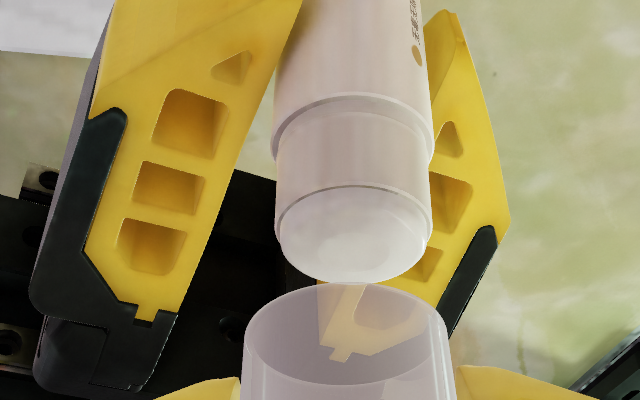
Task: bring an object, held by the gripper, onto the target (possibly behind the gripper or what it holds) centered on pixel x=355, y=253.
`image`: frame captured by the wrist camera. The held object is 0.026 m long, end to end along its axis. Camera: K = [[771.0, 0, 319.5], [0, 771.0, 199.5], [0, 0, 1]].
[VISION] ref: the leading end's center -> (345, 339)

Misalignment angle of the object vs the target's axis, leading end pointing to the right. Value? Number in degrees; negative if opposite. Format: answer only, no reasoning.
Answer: 0
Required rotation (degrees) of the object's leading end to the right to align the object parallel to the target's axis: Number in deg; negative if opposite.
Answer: 0
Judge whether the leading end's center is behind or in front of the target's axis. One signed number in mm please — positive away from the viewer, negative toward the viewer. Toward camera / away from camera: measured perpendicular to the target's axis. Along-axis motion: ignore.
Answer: -1.9
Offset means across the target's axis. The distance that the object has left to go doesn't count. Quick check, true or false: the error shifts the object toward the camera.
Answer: True
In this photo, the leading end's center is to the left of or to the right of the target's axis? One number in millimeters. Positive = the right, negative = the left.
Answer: -1.6
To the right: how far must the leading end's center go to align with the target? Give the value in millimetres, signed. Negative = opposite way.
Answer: 1.6
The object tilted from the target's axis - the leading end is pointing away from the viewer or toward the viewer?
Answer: Away
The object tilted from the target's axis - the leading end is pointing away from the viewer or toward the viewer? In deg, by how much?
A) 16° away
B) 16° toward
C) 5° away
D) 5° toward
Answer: C
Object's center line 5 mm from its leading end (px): (346, 374)
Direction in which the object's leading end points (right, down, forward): [-0.01, -0.75, 0.66]
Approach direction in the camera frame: [-0.01, -0.80, 0.60]
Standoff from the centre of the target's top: 14.1 mm
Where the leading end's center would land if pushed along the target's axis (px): (342, 245)
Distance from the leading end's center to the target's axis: 2.5 mm
